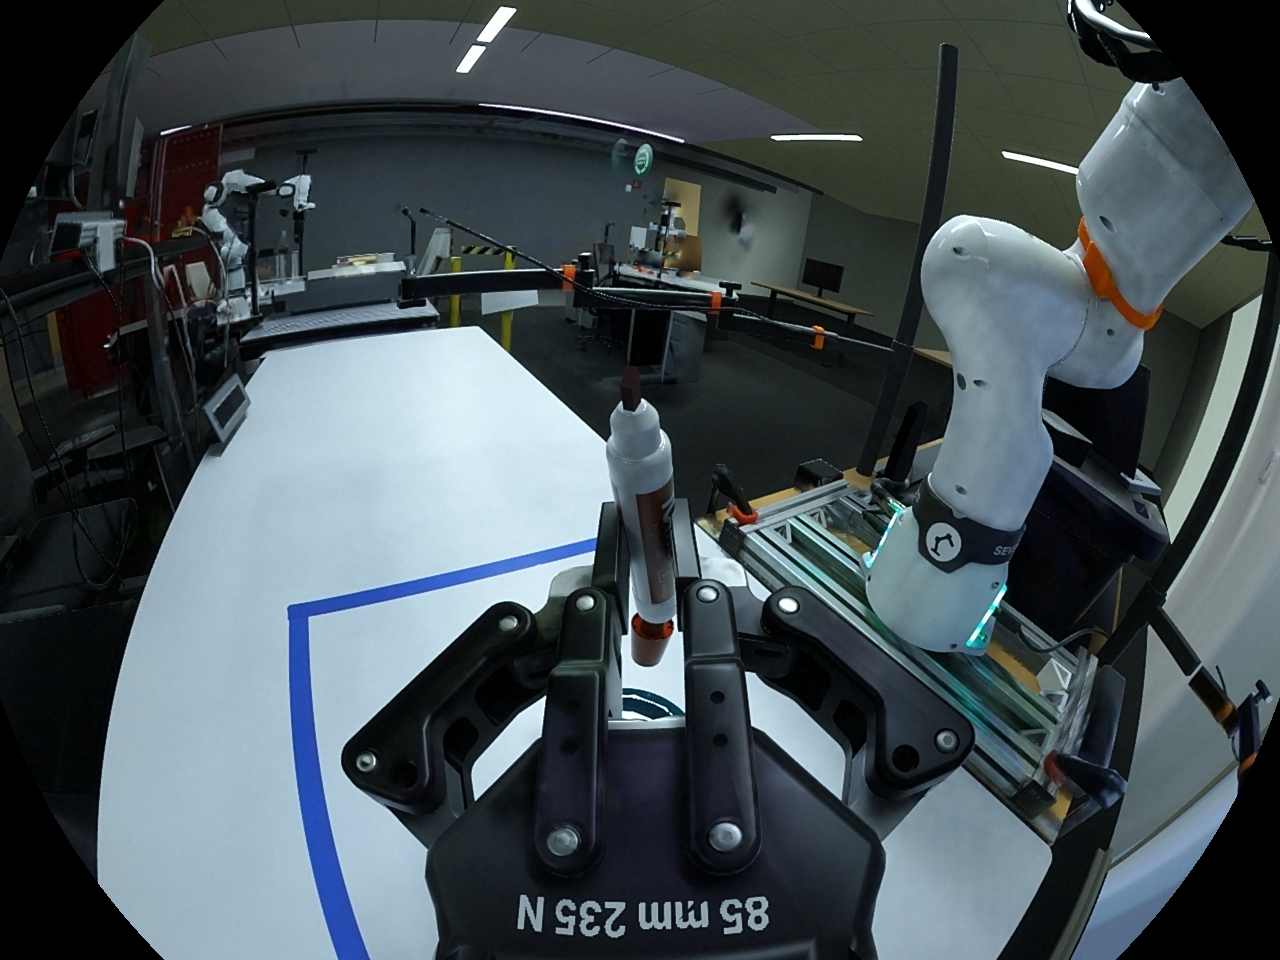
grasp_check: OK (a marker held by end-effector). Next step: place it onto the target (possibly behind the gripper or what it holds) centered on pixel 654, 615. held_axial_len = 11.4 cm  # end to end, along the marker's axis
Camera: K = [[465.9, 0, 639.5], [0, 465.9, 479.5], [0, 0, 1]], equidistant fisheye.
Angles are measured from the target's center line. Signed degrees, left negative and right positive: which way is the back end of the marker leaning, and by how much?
-8.2°
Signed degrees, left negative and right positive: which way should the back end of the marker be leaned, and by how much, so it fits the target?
+8.2°
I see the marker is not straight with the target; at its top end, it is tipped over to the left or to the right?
It is tipped to the left.
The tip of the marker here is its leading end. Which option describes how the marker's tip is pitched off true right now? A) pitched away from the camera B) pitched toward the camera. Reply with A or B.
A
